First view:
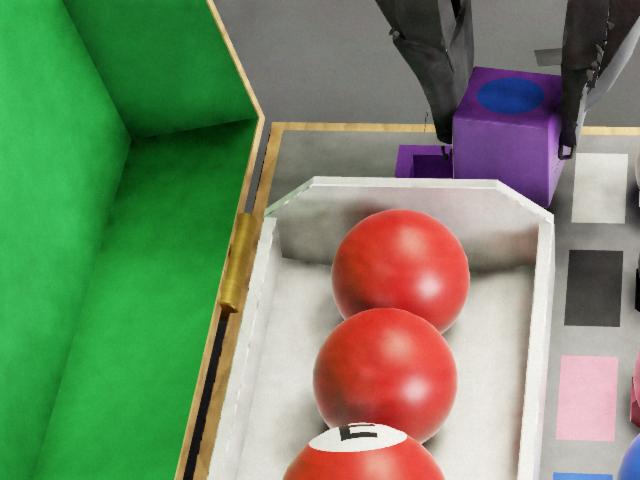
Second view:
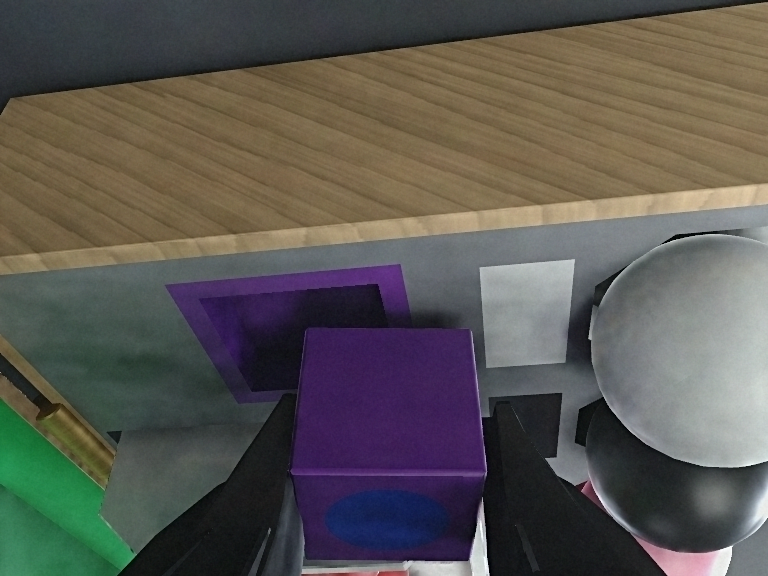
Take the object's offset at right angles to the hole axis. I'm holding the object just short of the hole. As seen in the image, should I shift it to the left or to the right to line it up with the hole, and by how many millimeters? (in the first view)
To the left, 11.6 mm
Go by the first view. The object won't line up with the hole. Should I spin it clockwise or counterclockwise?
Spin it 7.4° counterclockwise.
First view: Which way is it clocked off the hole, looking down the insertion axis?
Clockwise
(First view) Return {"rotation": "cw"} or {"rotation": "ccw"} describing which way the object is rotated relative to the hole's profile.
{"rotation": "cw"}
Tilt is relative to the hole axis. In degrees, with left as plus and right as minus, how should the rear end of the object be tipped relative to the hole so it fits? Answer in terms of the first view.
+2.0°
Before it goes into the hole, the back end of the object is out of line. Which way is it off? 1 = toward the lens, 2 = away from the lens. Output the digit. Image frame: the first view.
2
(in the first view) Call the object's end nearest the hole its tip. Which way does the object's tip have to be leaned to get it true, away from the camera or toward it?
Away
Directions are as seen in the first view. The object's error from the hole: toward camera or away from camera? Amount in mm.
Toward camera, 2.8 mm.
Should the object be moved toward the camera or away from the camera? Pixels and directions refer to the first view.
away from the camera
